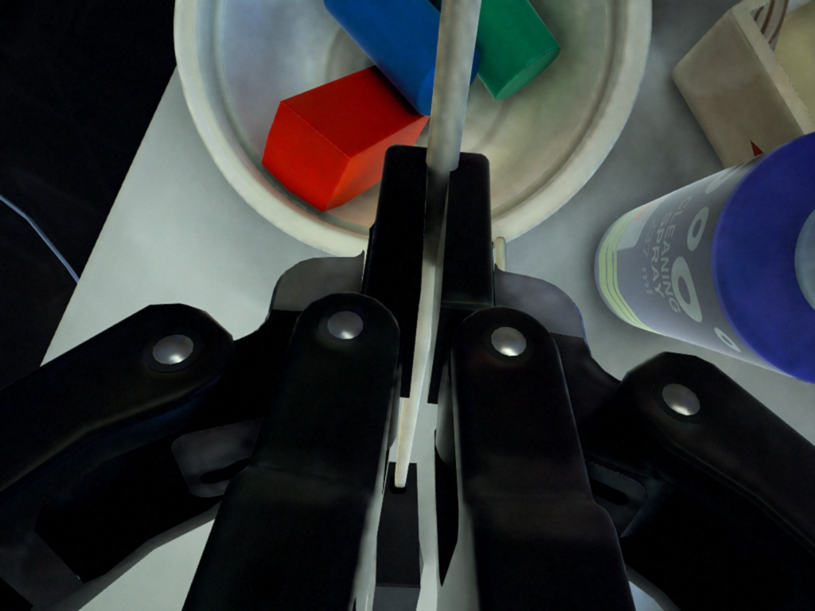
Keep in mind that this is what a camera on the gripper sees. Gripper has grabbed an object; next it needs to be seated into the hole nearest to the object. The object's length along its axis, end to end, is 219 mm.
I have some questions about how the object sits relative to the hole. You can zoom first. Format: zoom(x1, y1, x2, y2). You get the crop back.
zoom(350, 420, 450, 520)
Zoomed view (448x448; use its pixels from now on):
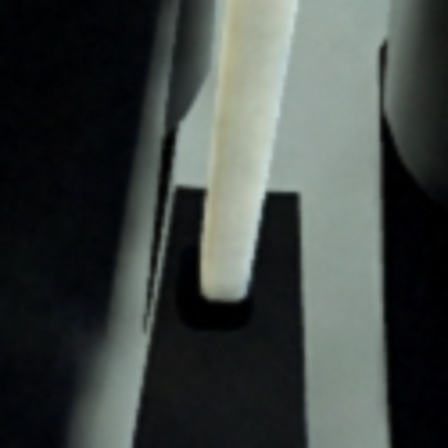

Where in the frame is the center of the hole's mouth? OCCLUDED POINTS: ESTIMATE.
(215, 288)

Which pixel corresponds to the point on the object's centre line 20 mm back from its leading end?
(241, 134)

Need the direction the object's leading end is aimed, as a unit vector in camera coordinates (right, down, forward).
[-0.06, 0.63, 0.78]

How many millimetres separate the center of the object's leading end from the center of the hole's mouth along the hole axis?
3.3 mm

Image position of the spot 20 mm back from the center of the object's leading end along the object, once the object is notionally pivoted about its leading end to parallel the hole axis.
(253, 69)

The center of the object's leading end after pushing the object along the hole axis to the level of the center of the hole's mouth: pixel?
(220, 293)

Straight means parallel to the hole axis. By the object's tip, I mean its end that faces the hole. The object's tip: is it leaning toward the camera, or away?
away

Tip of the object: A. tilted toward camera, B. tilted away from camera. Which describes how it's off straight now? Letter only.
B

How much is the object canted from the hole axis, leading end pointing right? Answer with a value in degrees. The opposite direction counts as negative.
1
